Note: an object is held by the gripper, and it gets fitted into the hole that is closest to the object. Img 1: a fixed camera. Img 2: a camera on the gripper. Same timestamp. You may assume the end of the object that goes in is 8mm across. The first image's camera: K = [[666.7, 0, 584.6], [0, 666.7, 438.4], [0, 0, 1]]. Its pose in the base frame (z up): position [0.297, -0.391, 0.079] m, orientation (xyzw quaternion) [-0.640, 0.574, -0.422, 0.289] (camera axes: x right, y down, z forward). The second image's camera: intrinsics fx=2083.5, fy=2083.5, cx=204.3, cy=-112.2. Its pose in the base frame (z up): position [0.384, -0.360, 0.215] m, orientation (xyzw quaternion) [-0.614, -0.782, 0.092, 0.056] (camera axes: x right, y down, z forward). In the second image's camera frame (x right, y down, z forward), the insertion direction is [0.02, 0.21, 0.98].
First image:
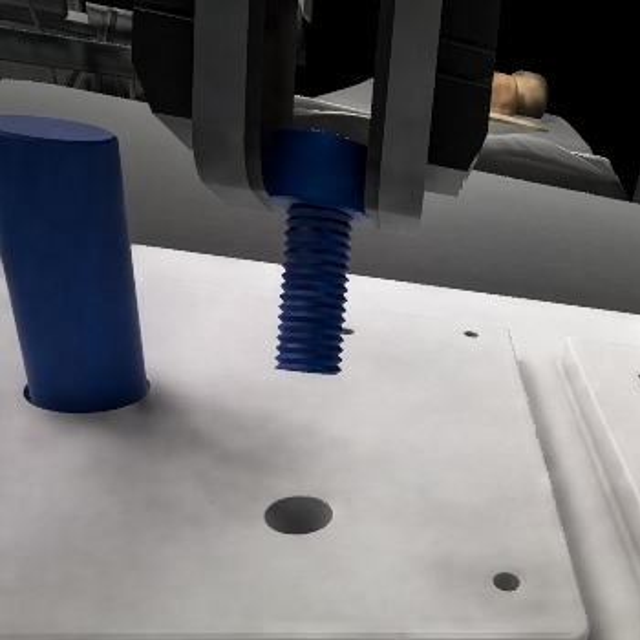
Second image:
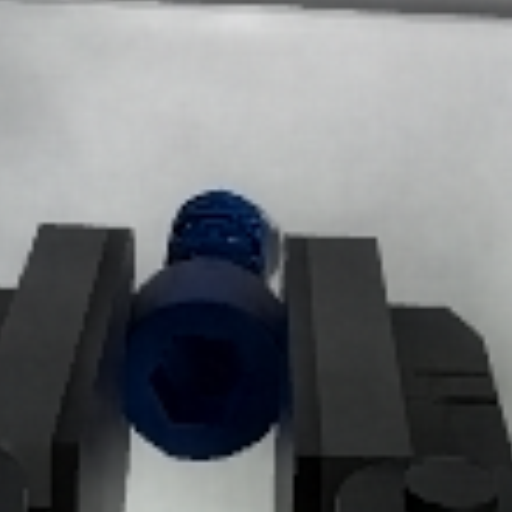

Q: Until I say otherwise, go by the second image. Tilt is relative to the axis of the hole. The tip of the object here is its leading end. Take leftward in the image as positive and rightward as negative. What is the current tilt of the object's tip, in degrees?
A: -2°
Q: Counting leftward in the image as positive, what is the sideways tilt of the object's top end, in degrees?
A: 2°
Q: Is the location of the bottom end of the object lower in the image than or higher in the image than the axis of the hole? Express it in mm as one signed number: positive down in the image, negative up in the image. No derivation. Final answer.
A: 0
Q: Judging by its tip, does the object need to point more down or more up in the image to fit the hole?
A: down
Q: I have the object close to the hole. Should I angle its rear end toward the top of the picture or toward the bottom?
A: Top
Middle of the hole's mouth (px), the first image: x=299, y=514
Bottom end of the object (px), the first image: x=308, y=371
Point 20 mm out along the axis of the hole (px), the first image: x=299, y=391
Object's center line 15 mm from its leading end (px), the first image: x=317, y=253
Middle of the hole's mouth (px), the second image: x=233, y=247
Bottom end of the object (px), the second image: x=218, y=234
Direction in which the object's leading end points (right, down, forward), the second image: [0.05, -0.21, 0.98]
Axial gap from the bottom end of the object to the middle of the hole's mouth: 23 mm
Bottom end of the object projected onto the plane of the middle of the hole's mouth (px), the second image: x=222, y=246
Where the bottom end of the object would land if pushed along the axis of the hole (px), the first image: x=306, y=514
